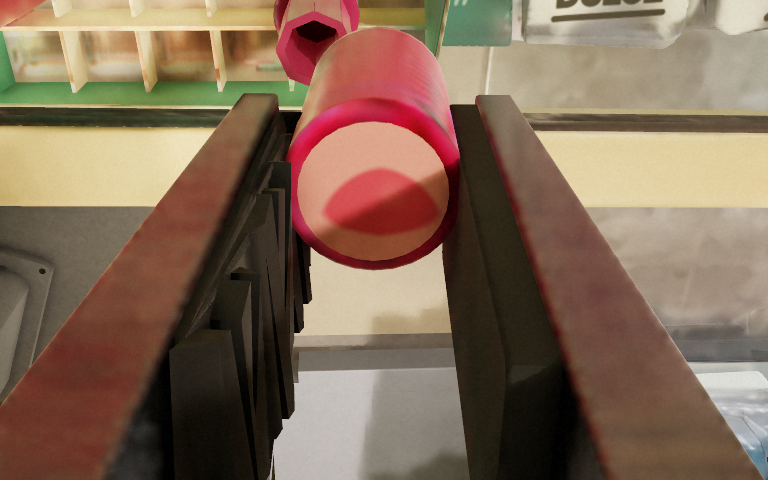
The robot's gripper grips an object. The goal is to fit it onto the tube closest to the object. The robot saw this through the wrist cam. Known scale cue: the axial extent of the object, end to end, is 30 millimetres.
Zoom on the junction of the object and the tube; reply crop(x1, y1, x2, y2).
crop(260, 0, 540, 280)
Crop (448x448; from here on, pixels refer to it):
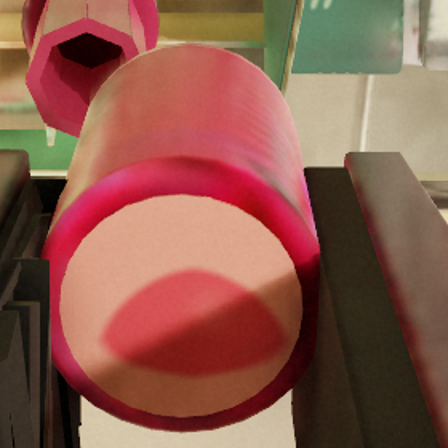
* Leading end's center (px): [189, 151]
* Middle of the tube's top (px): [88, 81]
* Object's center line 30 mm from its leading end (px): [181, 309]
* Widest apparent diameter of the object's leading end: 217 px
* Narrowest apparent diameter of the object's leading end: 209 px
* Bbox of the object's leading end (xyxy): [81, 41, 297, 252]
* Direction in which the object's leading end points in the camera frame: [0.01, -0.47, 0.88]

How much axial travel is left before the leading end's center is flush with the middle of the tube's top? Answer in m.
Can't tell exactly from nearly end-on: probably 0.0310 to 0.0460 m. A look from the side would settle it.
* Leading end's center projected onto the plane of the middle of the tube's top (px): [168, 51]
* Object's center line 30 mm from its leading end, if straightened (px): [221, 307]

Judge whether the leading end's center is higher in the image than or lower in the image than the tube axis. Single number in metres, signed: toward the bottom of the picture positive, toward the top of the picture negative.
-0.0029

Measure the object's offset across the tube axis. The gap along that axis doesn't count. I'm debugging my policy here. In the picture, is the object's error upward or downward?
Upward

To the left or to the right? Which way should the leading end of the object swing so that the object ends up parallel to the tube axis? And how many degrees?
Left, 4.4°

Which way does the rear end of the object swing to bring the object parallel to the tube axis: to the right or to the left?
Right

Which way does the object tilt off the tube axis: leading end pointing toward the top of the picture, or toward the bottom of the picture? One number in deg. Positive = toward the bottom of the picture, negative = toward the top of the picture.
-0.2
